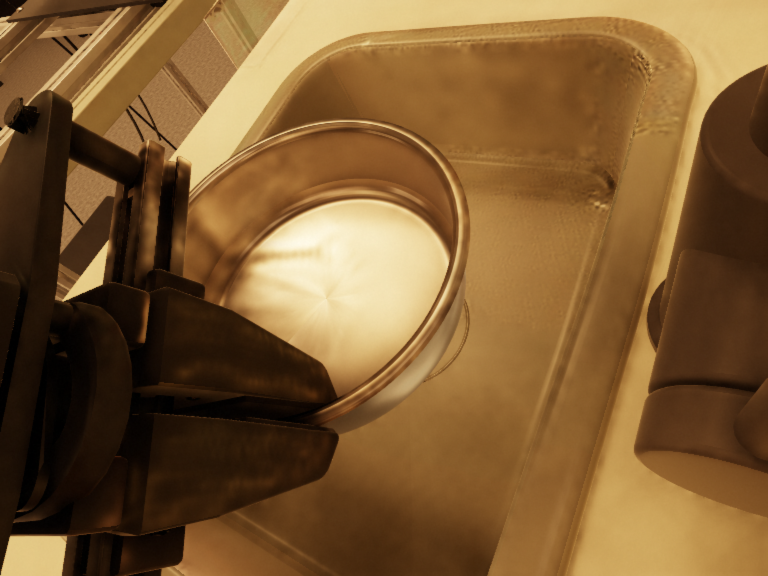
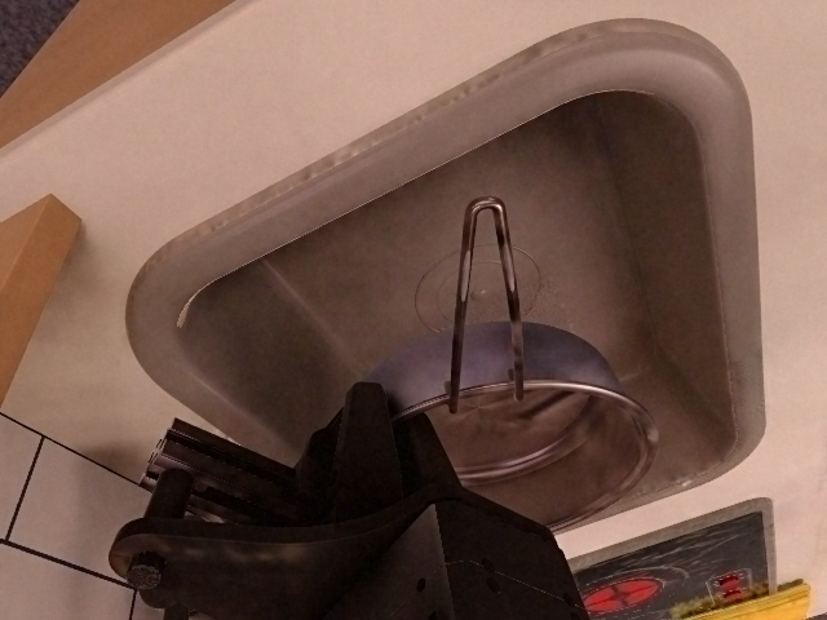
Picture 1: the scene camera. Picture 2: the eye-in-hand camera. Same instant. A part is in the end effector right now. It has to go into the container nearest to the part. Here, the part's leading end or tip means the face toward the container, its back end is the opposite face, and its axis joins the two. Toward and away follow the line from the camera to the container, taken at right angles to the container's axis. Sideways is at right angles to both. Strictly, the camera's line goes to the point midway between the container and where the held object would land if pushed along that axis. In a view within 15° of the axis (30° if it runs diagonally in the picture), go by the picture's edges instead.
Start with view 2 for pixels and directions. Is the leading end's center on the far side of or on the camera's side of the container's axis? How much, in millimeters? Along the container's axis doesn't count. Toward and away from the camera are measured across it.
23.3 mm to the camera's side
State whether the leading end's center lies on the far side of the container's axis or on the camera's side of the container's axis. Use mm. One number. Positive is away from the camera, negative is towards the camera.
-23.3
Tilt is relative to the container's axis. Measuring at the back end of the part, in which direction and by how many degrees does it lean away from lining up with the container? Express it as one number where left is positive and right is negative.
+2°
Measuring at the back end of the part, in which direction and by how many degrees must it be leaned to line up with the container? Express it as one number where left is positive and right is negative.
-2°
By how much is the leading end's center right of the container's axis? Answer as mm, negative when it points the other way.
-11.6
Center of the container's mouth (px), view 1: (353, 245)
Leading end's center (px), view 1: (328, 299)
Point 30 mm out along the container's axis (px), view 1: (314, 188)
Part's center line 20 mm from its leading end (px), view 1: (299, 266)
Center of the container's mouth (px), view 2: (514, 414)
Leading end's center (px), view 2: (477, 405)
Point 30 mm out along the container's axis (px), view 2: (538, 488)
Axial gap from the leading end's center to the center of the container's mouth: 7.3 mm
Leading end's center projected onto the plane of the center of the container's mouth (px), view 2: (472, 388)
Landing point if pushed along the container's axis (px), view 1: (337, 310)
